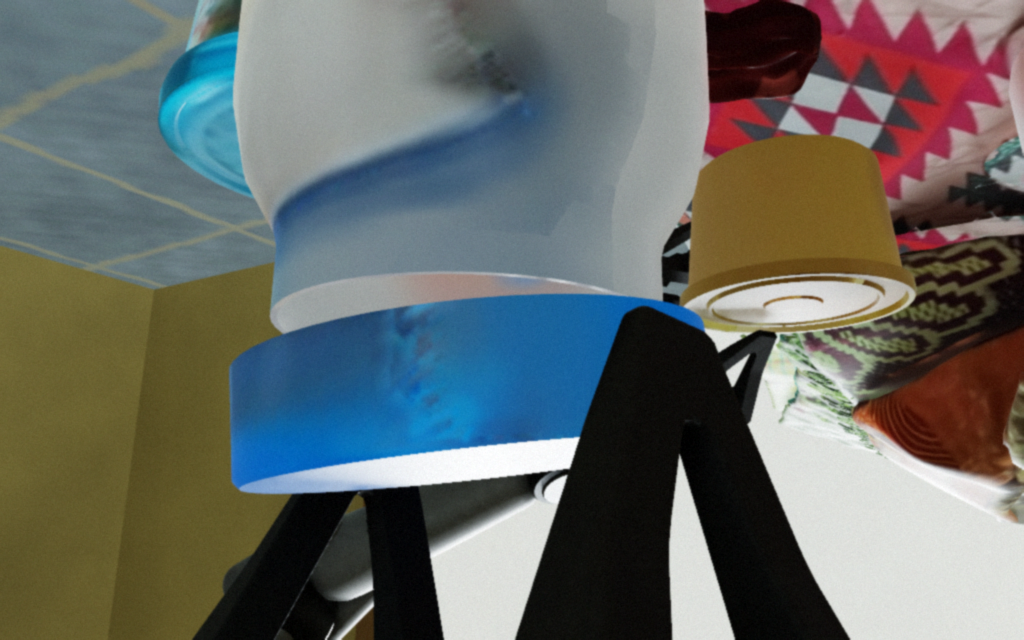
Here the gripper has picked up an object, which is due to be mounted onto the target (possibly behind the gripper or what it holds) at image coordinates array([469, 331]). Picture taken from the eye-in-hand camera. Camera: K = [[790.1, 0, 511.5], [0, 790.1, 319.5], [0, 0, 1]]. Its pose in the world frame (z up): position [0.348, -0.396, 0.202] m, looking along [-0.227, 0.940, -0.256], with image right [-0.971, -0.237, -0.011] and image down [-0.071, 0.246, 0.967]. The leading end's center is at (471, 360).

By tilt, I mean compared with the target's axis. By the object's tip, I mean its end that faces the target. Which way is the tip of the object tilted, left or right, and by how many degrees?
Left, 7 degrees
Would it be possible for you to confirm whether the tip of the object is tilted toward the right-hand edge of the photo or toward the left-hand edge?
It is tilted toward the left-hand edge.
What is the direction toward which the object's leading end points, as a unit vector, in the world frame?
[0.12, 0.01, -0.99]
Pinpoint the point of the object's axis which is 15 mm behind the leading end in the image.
(480, 449)
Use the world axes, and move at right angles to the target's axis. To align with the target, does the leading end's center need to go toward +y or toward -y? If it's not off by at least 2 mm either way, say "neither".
+y
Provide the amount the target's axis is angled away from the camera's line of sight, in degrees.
76 deg
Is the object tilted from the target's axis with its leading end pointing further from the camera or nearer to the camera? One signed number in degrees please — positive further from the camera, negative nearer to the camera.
0
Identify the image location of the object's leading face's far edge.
(470, 396)
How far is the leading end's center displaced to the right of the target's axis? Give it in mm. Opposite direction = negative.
+1
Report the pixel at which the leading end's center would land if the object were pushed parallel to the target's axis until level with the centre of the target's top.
(472, 314)
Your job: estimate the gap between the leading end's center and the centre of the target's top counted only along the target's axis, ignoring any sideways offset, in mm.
8 mm
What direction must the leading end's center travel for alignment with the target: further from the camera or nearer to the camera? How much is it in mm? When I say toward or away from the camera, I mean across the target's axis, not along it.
Further, 12 mm
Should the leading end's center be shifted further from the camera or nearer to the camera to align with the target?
Further
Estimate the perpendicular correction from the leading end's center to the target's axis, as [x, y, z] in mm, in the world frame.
[-1.7, 12.1, 0.0]
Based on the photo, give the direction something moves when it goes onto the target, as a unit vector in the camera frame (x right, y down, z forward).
[0.01, -0.97, 0.26]
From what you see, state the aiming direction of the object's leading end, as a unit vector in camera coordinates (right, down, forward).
[-0.11, -0.96, 0.24]
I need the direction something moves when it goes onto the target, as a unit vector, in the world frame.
[0.00, 0.00, -1.00]
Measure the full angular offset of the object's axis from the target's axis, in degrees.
7 deg
